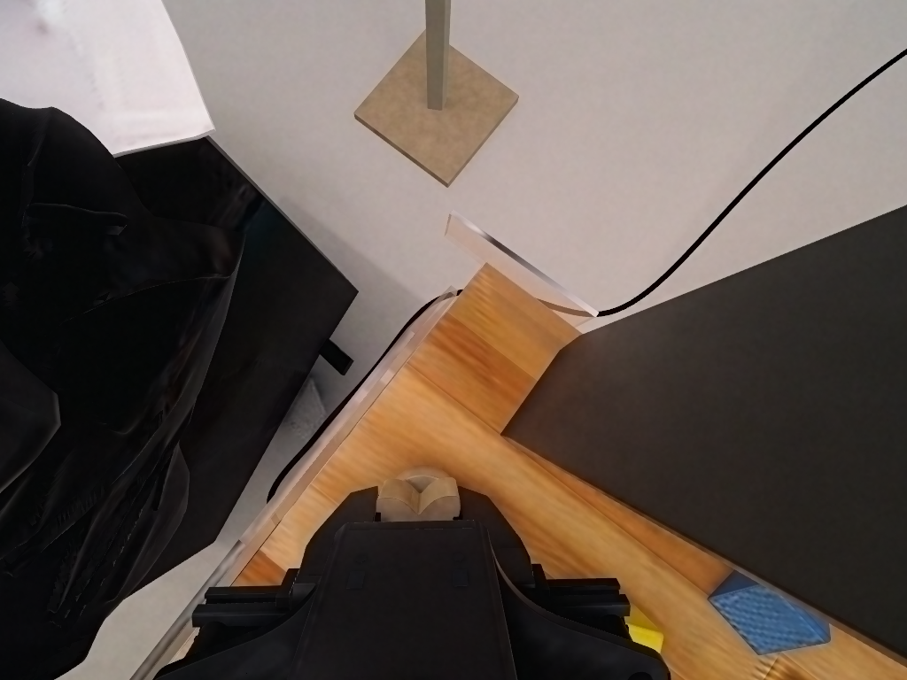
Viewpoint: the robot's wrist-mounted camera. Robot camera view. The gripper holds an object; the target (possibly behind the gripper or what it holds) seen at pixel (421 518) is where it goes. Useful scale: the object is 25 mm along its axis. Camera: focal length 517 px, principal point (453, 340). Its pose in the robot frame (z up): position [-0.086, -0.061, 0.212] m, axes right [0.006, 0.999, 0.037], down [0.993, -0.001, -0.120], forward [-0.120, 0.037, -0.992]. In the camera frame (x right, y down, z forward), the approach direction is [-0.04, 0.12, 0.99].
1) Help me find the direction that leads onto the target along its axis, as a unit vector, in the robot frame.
[0.00, 0.00, -1.00]

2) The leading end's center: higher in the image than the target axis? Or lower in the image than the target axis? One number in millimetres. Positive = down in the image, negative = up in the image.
-1.9

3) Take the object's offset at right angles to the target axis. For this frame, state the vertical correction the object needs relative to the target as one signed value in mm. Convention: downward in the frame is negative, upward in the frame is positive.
-1.9 mm

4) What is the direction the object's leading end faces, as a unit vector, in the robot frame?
[-0.06, -0.01, -1.00]

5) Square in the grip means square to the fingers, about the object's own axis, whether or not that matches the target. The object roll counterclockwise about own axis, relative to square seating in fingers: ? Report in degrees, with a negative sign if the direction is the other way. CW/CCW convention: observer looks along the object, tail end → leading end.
1

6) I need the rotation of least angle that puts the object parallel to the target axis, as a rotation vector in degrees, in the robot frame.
[0, -4, 0]

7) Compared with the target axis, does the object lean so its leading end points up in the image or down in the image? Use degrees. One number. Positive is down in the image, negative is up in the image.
-4

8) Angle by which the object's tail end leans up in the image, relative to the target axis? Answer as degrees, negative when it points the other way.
-4

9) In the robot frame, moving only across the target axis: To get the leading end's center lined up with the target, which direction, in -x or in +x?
+x
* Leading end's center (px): (420, 514)
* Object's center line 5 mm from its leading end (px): (420, 519)
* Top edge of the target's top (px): (421, 474)
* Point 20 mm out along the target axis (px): (419, 532)
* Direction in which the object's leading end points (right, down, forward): [-0.04, 0.06, 1.00]

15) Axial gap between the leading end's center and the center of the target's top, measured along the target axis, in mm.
Can't tell exactly from nearly end-on: roughly 0 to 10 mm. A side view would settle it.
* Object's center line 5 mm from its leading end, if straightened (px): (420, 518)
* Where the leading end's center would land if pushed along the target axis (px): (420, 512)
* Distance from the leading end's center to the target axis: 1.9 mm
